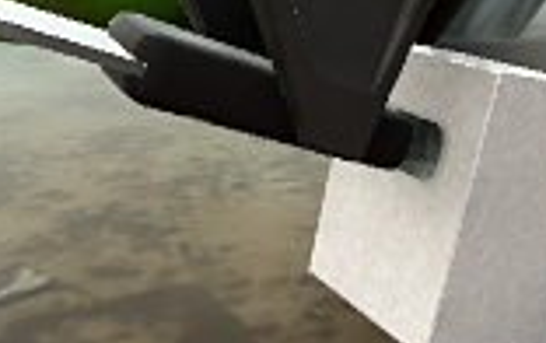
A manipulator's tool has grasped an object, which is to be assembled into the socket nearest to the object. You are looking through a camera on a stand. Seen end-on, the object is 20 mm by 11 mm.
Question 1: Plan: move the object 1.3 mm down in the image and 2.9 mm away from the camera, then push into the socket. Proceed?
Not yet. Tilt the object's rear end 10 degrees down in the image and 2 degrees away from the camera, pivoting on its leading end. Turn it 5 degrees counterclockwise, as seen from its rear end. Then make that move, and push it straight in.
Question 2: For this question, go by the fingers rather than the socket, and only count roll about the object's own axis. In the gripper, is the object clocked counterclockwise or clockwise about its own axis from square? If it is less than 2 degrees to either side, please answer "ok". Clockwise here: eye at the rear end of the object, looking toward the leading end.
clockwise
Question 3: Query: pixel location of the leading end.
(386, 134)
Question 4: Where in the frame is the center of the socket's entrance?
(405, 142)
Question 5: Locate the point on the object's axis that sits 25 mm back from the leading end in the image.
(284, 102)
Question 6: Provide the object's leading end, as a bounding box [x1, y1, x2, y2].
[356, 101, 420, 169]
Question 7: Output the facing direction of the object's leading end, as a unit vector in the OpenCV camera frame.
[0.78, 0.18, 0.60]
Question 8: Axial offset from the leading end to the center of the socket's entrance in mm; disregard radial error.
7.6 mm
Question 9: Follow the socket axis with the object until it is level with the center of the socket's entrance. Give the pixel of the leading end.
(415, 136)
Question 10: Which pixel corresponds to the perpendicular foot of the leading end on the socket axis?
(376, 140)
